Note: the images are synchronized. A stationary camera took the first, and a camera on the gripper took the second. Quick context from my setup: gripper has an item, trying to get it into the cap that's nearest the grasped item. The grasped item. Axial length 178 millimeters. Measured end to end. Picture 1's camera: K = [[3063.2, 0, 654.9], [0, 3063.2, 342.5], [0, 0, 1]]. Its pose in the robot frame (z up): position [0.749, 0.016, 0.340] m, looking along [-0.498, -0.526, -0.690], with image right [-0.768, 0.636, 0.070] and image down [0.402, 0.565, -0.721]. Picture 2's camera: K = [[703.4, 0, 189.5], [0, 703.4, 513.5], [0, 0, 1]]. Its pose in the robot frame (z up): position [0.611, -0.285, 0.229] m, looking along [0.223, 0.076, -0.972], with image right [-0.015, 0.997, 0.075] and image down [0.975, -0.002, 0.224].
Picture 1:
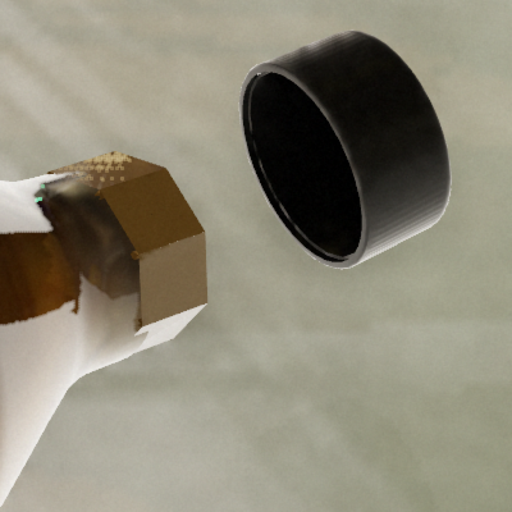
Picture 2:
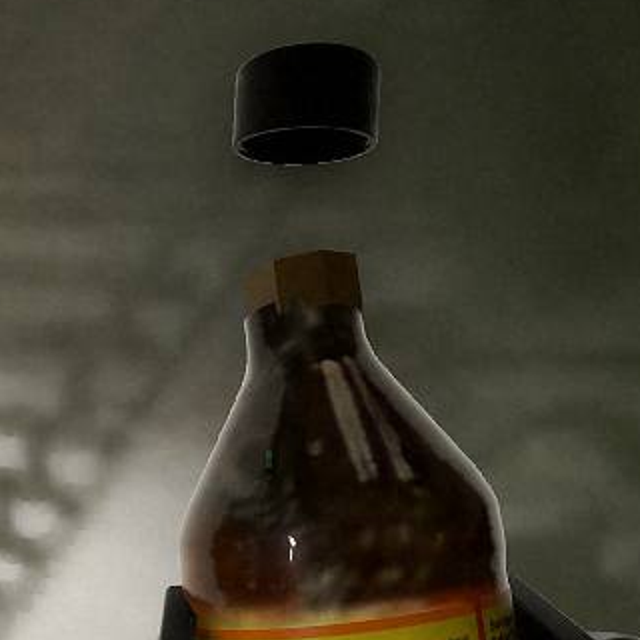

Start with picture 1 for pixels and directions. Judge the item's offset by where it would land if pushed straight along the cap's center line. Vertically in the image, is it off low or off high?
Low

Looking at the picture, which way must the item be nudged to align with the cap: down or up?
Up
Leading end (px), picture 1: (145, 244)
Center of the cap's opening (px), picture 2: (303, 146)
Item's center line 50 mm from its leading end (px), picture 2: (333, 492)
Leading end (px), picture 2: (301, 272)
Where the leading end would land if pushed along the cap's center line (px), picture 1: (306, 172)
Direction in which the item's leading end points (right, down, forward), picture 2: [-0.14, -0.99, 0.03]
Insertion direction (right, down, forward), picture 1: [0.77, -0.40, 0.50]

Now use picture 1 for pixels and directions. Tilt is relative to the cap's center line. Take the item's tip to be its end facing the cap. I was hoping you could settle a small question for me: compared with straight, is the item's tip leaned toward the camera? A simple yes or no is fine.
No

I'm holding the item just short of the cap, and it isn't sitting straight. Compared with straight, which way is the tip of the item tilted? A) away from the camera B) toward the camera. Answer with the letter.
A
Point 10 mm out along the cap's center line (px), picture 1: (242, 195)
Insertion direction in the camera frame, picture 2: [0.01, -0.98, -0.22]
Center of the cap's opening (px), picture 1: (303, 168)
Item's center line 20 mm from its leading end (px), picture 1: (27, 283)

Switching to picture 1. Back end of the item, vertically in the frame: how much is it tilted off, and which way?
5°, up
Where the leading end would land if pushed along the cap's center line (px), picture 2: (306, 147)
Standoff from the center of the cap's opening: 25.9 mm

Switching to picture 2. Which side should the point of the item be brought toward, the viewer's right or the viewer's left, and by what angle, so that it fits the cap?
The viewer's right, 11°
